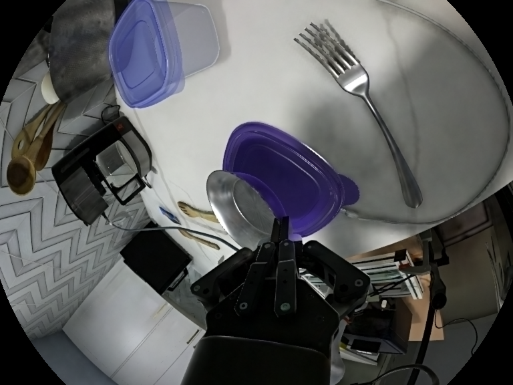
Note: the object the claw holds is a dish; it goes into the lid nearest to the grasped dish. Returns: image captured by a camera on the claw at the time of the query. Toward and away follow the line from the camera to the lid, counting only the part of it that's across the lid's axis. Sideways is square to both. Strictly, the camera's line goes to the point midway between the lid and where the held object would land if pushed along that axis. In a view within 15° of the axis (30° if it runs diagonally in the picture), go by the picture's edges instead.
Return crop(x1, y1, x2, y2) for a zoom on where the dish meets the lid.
crop(180, 100, 400, 320)
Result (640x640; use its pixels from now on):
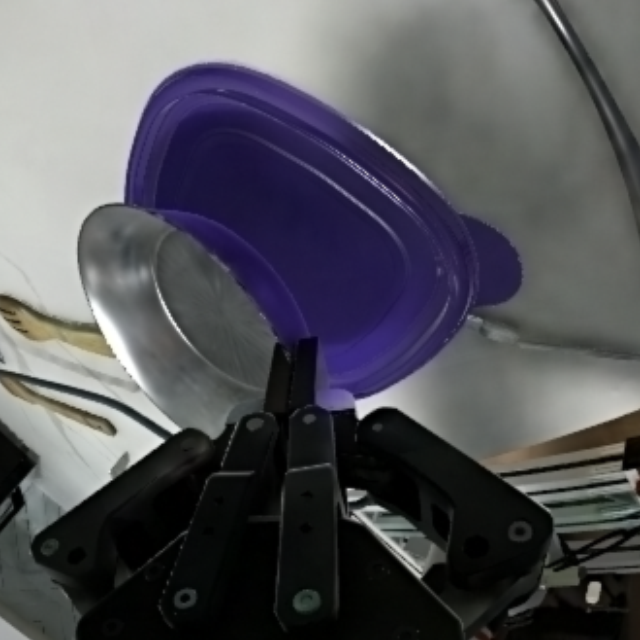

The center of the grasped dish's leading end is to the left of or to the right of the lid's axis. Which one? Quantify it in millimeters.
Left, 2.0 mm

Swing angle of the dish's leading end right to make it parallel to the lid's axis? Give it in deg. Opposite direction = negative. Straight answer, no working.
-11

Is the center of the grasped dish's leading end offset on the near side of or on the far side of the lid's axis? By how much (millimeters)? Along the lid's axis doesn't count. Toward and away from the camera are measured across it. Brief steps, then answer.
Leading end at (225, 312), lid at (263, 271)
Gap along the axis ≈ 26.1 mm
Pushed straight in, it lands at (255, 275)
Its miss has a component of 8.1 px to the far side
Scale that way ≈ 1.32 px/mm
Offset = 8.1 / 1.32 = 6.1 mm
Answer: Far side, 6.1 mm
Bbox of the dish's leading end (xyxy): [150, 212, 315, 399]
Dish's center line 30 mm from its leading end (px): (176, 351)
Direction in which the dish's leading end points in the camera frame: [0.67, -0.49, 0.56]
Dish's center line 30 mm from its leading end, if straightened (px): (186, 361)
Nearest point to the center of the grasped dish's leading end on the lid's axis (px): (233, 309)
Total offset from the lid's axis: 6.4 mm
